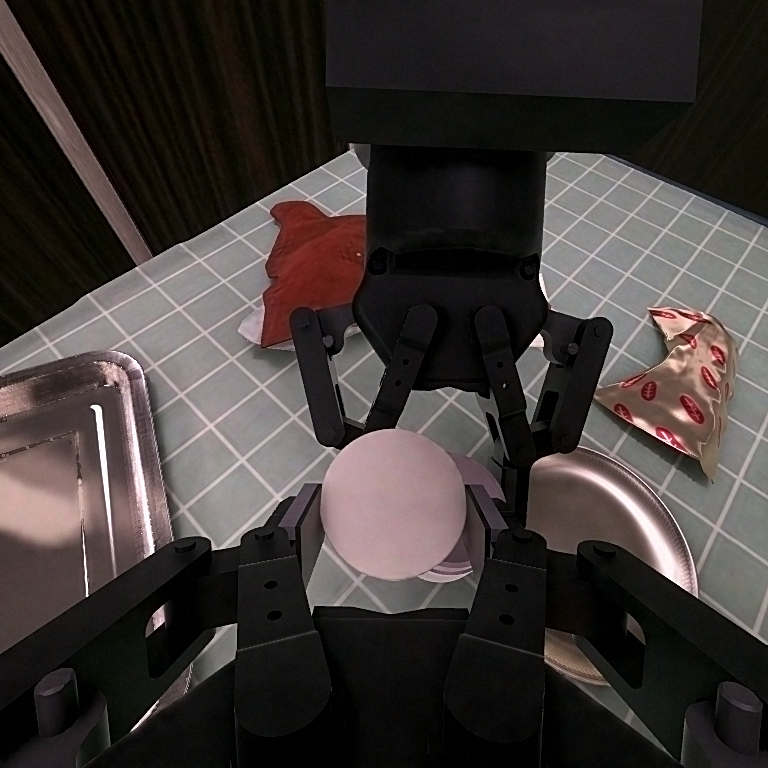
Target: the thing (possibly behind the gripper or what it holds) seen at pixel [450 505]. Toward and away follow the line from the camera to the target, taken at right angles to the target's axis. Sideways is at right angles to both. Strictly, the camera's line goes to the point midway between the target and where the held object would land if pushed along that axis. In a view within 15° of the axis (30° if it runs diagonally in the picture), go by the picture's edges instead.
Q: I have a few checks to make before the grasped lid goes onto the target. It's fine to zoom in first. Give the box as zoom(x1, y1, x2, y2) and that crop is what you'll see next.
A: zoom(120, 210, 570, 660)
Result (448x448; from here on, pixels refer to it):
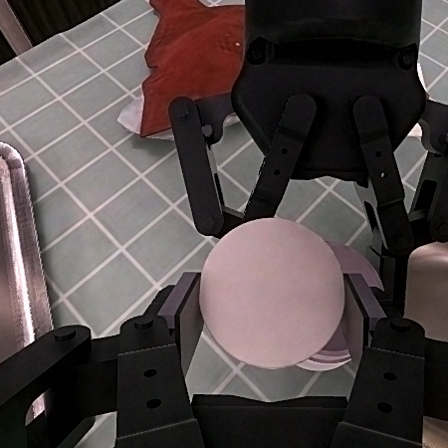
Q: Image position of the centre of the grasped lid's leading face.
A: [272, 292]
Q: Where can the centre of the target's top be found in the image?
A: [328, 294]
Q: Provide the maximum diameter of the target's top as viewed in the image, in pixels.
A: 121
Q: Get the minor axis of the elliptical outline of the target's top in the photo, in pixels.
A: 109
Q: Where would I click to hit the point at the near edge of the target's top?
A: [305, 350]
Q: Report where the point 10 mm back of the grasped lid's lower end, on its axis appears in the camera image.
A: [271, 287]
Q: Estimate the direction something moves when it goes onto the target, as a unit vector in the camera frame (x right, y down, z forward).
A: [-0.04, 0.52, 0.85]
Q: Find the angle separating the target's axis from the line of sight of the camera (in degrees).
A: 18
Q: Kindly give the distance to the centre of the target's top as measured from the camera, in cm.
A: 16.6 cm
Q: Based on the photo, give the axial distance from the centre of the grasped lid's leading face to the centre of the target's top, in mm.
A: 4
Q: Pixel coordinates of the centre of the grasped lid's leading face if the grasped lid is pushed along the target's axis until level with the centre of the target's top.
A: [271, 295]
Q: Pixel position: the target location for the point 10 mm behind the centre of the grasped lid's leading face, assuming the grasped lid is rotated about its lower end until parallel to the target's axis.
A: [273, 285]
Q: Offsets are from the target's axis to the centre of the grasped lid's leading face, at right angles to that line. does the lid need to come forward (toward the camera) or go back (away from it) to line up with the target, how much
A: back, 11 mm
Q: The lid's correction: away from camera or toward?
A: Away from the camera.
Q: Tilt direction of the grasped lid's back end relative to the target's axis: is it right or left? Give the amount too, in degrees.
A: 1 degree left
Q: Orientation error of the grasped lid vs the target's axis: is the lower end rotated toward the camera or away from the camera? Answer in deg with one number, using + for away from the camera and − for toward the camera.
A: +6
